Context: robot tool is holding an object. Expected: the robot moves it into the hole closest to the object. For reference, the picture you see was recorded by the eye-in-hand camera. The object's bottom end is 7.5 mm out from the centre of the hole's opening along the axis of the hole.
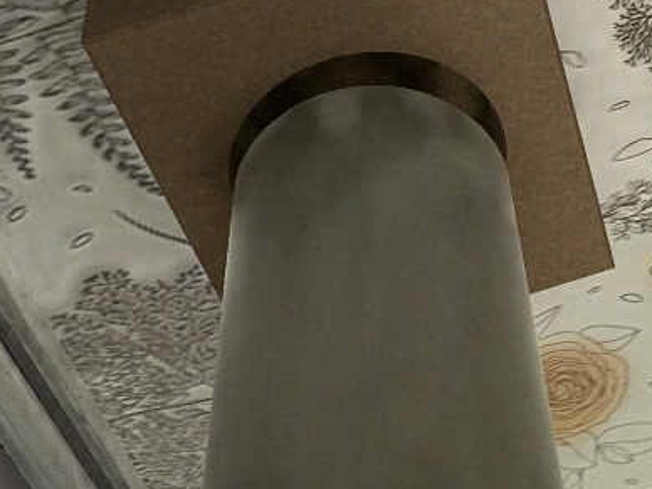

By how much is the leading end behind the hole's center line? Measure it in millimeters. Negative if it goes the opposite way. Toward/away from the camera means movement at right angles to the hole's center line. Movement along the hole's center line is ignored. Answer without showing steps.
-1
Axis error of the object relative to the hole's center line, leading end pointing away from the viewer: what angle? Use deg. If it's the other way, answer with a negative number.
0
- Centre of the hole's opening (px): (369, 170)
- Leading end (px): (372, 192)
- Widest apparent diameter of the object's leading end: 270 px
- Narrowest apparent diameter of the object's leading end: 207 px
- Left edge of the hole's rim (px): (230, 196)
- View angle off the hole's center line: 38 deg
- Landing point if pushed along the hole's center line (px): (368, 167)
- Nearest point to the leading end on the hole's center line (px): (374, 195)
